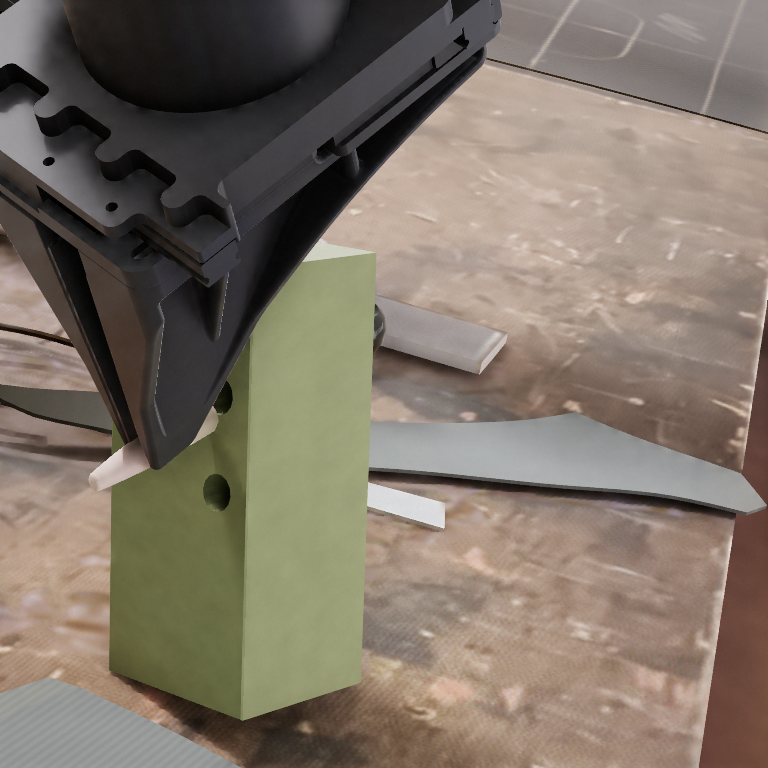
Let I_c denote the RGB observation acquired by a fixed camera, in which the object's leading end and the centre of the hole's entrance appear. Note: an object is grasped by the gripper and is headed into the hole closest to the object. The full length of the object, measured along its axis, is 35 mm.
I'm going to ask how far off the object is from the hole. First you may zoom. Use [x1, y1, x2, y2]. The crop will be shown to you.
[120, 320, 320, 520]
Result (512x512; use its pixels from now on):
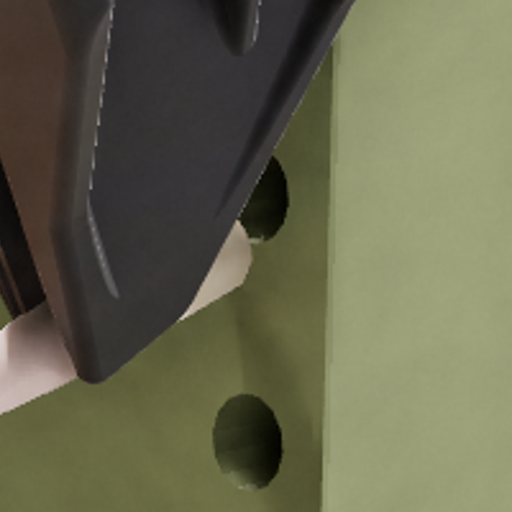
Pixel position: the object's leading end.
[233, 236]
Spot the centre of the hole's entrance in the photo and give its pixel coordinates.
[253, 194]
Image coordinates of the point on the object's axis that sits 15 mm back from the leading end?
[104, 311]
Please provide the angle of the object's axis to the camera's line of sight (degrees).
64
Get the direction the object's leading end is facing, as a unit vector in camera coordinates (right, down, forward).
[0.74, -0.45, 0.50]
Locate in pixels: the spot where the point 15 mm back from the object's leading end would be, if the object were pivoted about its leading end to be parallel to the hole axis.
[111, 259]
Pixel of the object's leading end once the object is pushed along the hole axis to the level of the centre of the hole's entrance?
[244, 234]
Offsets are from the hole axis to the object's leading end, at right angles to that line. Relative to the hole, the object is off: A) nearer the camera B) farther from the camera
B
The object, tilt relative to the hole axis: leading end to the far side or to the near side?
near side
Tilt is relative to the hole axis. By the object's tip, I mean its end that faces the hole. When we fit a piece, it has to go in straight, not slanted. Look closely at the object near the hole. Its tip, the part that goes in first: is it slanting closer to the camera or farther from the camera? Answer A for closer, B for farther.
A
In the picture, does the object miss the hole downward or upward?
It misses downward in the picture.
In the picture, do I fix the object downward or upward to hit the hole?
Fix it upward in the picture.
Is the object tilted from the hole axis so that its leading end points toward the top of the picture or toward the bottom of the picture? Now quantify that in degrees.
18° up
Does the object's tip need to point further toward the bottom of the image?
Yes
